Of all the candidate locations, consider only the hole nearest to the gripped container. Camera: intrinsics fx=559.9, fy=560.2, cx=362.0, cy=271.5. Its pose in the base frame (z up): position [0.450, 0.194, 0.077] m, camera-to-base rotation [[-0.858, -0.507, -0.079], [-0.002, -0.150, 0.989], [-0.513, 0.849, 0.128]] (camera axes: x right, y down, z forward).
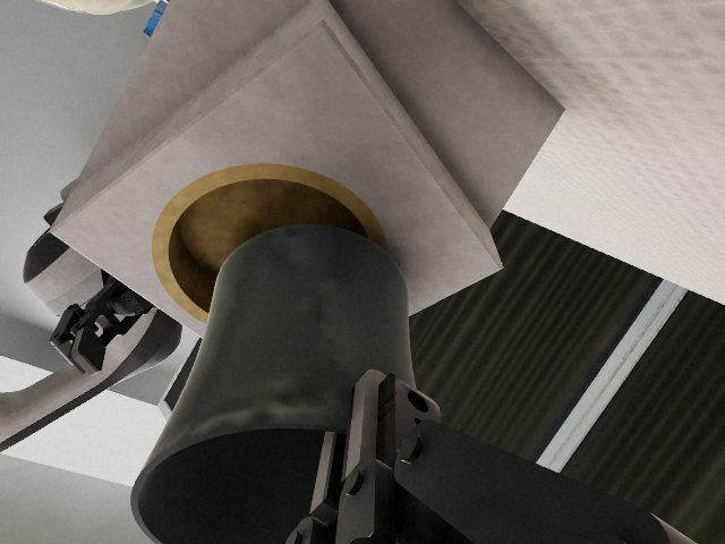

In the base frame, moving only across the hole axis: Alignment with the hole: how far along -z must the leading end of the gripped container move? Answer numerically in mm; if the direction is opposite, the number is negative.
+4.2
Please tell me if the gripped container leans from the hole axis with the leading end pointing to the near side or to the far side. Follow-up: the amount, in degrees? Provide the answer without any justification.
Far side, 2°
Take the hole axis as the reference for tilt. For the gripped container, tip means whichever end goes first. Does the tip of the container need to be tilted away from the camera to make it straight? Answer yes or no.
no
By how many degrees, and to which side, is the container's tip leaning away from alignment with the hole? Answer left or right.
2 degrees, right
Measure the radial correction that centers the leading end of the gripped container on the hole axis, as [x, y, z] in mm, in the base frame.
[20.3, -10.5, -4.2]
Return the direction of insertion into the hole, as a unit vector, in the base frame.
[0.34, 0.83, -0.44]
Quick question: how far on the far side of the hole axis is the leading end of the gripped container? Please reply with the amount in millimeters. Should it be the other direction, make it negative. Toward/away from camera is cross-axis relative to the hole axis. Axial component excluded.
+15.7
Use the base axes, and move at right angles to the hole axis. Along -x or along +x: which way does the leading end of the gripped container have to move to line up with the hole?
+x
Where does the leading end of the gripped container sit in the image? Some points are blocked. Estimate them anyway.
(312, 299)
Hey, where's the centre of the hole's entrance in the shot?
(272, 264)
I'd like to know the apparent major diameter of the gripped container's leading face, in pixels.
189 px
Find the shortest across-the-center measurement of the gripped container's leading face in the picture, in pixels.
140 px
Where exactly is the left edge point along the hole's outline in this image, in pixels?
(168, 260)
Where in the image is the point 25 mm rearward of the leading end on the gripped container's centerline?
(310, 343)
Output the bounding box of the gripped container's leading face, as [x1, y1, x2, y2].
[217, 222, 405, 362]
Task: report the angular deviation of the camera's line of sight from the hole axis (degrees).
42°
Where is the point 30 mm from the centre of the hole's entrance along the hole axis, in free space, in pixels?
(268, 318)
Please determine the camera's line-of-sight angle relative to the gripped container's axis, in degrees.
42°
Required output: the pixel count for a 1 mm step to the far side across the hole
1.8
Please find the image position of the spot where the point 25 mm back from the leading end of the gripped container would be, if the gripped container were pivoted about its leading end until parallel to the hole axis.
(312, 345)
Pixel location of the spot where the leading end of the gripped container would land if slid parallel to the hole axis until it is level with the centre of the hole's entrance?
(312, 293)
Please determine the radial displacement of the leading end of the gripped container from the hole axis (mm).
23.2 mm
